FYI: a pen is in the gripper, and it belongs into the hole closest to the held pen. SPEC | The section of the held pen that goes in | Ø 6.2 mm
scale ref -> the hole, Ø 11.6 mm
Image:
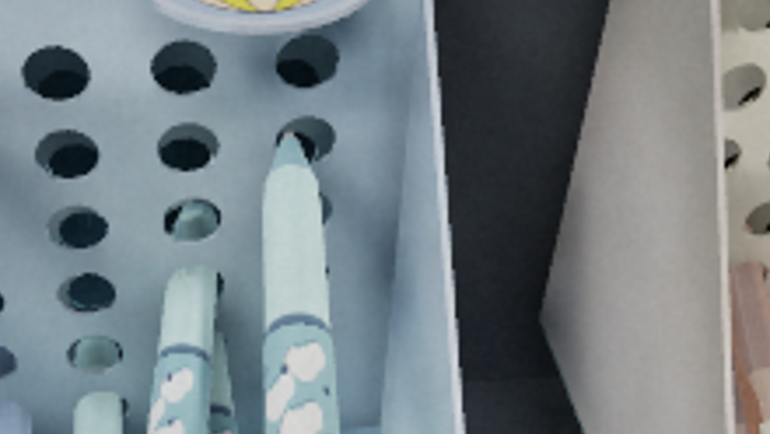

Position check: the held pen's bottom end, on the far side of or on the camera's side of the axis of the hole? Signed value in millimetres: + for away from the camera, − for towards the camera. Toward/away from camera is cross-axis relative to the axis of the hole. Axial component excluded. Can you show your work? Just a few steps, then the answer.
Leading end at (289, 136), hole at (305, 142)
Gap along the axis ≈ 2.8 mm
Pushed straight in, it lands at (286, 127)
Its miss has a component of 18.7 px towards the camera
Scale that way ≈ 4.39 px/mm
Offset = 18.7 / 4.39 = 4.3 mm
Answer: -4.3
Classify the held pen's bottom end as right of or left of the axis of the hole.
Left
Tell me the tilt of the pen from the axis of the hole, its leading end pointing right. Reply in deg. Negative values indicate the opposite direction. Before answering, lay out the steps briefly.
Leading end at (289, 136)
50 mm back along its center line: (298, 335)
If it were straight, that would be at (336, 319)
The difference has a component of 41.0 px left
At about 6.29 px/mm, that's 41.0 / 6.29 = 6.5 mm
Its tail end leans asin(6.5 / 50) = 7° that way, so its leading end points right
Answer: 7
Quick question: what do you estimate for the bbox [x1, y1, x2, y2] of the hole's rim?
[275, 116, 336, 167]
